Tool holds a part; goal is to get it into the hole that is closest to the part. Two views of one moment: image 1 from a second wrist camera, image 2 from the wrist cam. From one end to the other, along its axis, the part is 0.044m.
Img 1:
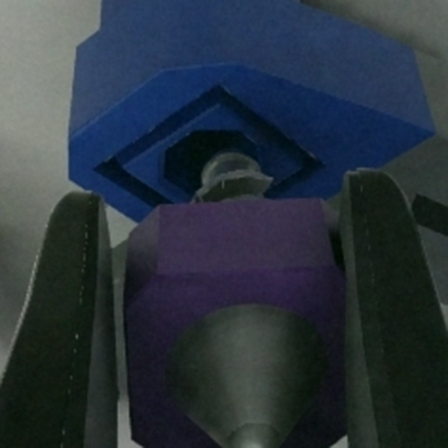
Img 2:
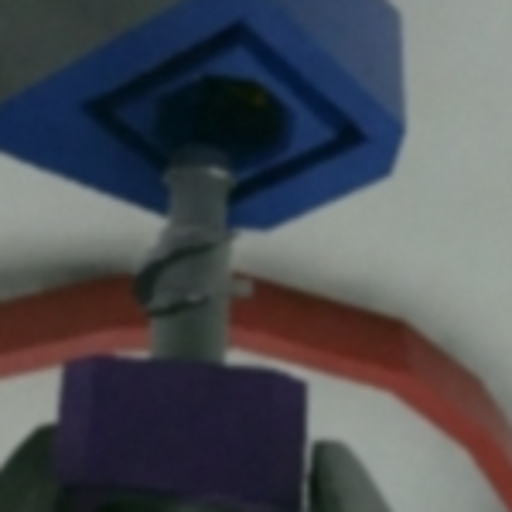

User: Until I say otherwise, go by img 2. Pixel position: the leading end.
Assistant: [201, 154]
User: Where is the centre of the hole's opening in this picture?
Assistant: [223, 124]
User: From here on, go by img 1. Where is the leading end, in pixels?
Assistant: [230, 166]
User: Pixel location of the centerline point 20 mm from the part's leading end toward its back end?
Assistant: [239, 270]
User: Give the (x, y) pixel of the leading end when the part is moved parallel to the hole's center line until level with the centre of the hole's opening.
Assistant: [229, 154]
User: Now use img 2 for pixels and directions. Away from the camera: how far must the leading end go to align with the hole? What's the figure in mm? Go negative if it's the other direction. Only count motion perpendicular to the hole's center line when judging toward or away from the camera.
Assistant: -2
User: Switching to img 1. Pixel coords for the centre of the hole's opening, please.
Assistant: [213, 168]
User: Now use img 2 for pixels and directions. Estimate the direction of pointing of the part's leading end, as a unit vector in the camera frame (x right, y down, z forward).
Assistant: [0.08, -0.87, 0.48]
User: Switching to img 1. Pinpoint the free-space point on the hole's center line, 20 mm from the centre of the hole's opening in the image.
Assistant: [220, 310]
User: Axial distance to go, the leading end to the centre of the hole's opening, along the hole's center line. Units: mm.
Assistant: 2 mm
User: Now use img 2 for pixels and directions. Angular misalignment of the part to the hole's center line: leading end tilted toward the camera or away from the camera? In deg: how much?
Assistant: 17.1° toward
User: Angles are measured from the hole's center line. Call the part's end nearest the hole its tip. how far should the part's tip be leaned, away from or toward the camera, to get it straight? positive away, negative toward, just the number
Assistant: +17.1°
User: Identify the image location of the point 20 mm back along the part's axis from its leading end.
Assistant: [187, 357]
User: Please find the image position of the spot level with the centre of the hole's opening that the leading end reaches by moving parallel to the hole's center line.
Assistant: [202, 139]
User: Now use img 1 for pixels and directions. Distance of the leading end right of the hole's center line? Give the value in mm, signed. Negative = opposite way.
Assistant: 2
